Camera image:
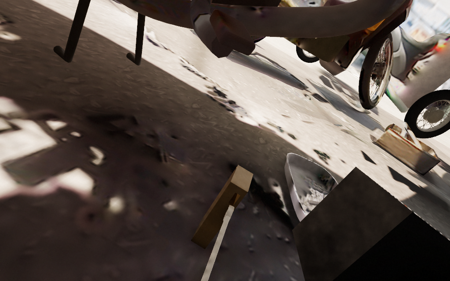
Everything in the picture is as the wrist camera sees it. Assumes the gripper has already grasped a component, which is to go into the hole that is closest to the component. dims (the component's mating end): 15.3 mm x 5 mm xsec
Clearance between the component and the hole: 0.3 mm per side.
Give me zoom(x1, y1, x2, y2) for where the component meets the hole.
zoom(180, 160, 280, 260)
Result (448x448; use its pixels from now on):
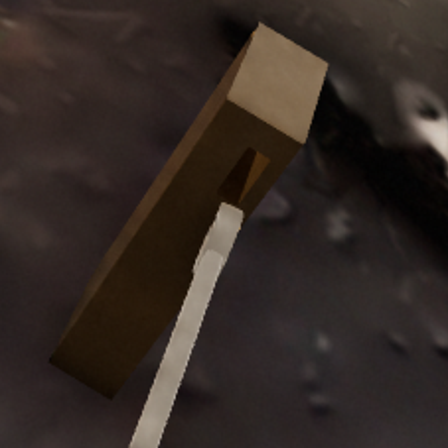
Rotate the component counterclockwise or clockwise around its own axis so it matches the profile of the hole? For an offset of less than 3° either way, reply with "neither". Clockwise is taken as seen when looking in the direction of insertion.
clockwise
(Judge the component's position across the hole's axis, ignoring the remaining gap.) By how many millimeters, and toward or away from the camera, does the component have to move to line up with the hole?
6 mm toward the camera.
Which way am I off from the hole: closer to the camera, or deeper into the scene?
Deeper into the scene.
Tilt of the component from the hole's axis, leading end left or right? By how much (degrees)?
0°
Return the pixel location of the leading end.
(226, 218)
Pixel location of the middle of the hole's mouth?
(242, 176)
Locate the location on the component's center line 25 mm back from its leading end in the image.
(196, 302)
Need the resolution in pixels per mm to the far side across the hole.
3.6
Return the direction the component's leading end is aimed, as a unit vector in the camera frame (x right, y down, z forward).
[0.26, -0.39, 0.88]
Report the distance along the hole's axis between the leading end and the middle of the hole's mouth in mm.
7 mm
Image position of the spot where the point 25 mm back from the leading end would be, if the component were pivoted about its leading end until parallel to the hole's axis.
(195, 303)
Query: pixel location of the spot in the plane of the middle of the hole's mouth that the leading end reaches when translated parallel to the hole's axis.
(234, 197)
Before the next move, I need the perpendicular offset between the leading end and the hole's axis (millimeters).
6
